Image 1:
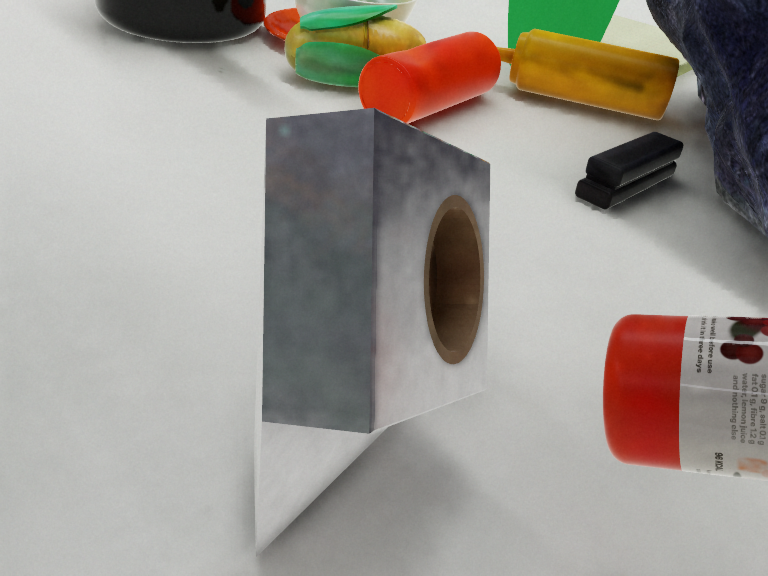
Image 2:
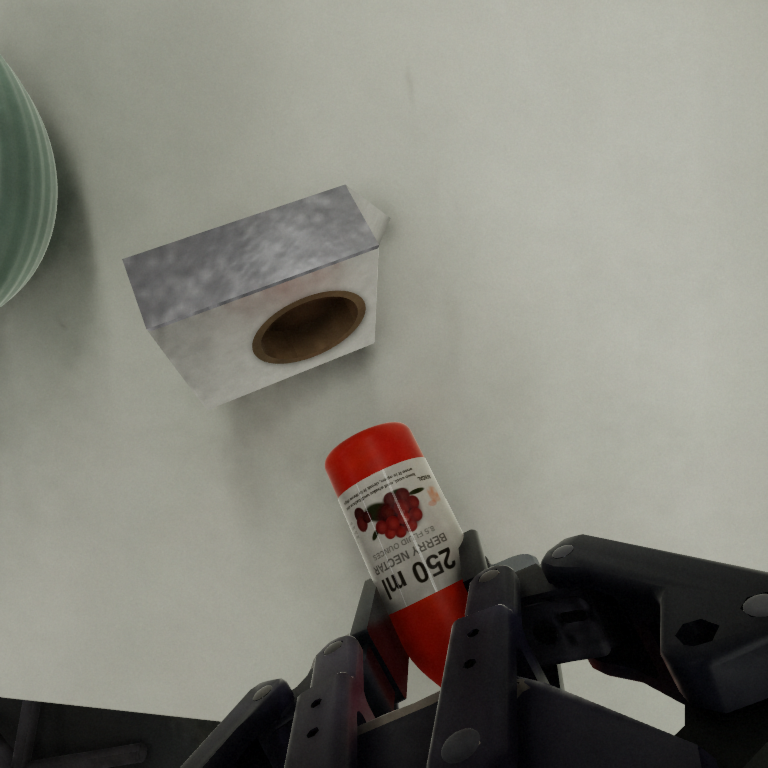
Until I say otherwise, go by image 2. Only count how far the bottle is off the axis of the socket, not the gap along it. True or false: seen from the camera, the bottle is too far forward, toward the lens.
False
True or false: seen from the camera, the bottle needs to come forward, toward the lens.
True
